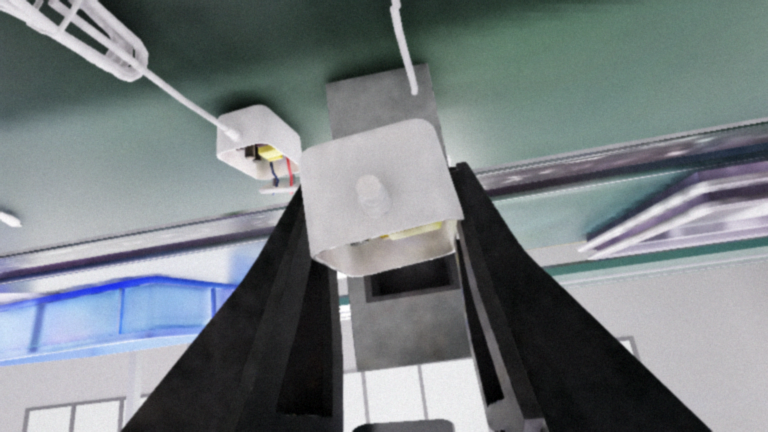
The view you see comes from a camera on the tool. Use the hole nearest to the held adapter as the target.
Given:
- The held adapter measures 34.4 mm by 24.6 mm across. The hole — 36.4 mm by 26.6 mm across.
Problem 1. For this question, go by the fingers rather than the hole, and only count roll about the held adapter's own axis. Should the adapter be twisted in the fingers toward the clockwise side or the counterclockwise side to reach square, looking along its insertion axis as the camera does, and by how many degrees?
the clockwise side, 8 degrees
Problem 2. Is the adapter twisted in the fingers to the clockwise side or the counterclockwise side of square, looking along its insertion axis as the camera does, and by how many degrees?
the counterclockwise side, 8 degrees
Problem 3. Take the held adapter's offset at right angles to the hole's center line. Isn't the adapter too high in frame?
Yes
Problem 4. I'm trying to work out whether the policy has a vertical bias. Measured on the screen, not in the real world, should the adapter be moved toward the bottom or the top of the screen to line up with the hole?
Bottom
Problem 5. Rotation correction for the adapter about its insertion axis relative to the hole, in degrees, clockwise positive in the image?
+5
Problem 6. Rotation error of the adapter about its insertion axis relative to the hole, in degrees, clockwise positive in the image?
-5
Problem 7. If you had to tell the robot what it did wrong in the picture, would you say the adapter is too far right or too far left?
I'd say it's too far left.
